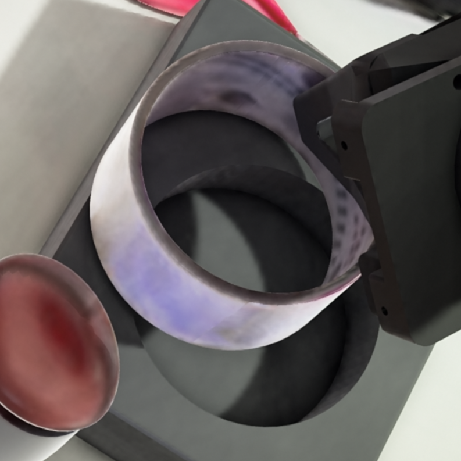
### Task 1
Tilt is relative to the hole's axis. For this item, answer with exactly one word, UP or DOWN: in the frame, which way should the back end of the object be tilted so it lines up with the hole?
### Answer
DOWN
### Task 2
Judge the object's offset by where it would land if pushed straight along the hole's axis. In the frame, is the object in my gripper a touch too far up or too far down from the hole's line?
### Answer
up
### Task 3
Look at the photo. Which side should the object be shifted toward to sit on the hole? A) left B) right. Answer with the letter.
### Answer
B
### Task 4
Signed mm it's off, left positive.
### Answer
14.3 mm
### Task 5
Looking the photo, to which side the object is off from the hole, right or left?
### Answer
Left
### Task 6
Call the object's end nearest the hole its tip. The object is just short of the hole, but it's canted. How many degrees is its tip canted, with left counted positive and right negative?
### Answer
-2°
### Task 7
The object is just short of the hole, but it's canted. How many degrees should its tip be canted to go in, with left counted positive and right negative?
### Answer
+2°
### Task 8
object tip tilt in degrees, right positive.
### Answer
2
